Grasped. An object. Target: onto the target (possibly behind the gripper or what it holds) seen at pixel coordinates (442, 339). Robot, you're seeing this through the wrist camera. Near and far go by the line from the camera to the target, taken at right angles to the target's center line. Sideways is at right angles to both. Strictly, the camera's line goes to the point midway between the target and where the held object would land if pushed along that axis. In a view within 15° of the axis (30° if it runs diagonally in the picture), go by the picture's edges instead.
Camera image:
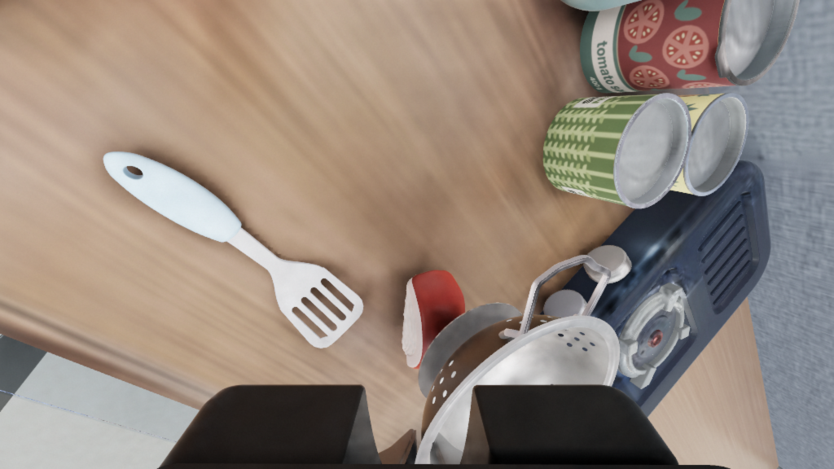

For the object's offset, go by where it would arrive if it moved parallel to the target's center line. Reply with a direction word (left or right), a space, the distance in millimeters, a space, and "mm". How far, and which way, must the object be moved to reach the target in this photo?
left 6.6 mm
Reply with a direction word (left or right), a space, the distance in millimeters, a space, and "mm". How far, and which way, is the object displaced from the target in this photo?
right 6.6 mm
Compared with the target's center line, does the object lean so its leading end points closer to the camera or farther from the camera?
Closer
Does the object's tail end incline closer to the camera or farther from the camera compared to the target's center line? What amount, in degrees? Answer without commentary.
Farther, 6 deg
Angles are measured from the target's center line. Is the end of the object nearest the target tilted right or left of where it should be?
right
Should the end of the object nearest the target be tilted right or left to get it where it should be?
left
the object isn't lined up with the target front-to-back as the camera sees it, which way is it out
forward, toward the camera
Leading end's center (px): [474, 354]
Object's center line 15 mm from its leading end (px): [492, 377]
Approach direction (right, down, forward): [-0.43, -0.30, 0.85]
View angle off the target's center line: 46 deg
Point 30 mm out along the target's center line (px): [474, 375]
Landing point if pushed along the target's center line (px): [449, 329]
